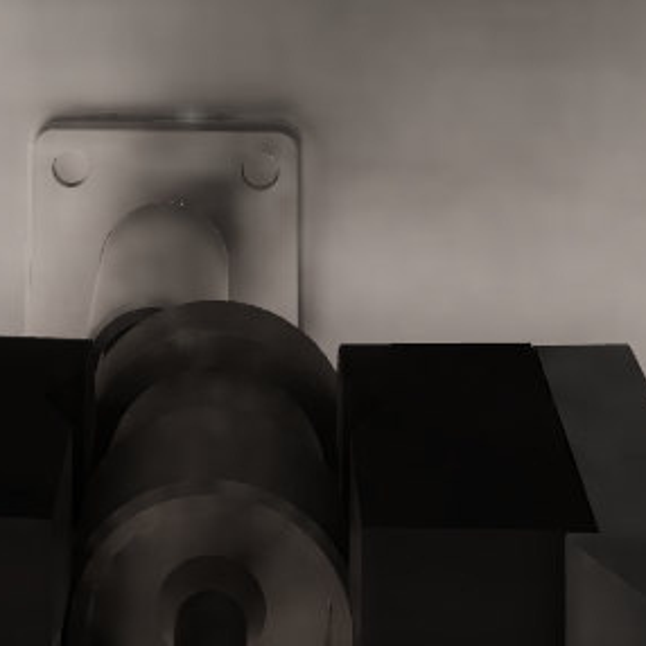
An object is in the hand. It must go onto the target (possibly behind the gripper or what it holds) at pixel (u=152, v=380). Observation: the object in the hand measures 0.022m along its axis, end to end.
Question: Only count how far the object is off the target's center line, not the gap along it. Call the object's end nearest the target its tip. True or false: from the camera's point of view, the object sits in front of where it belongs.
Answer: False

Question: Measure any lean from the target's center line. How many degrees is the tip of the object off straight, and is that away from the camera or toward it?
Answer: 5°, toward the camera

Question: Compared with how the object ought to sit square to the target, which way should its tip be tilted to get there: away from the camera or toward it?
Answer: Away from the camera

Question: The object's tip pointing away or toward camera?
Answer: toward

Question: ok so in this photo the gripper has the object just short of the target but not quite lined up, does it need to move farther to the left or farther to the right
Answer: farther to the left
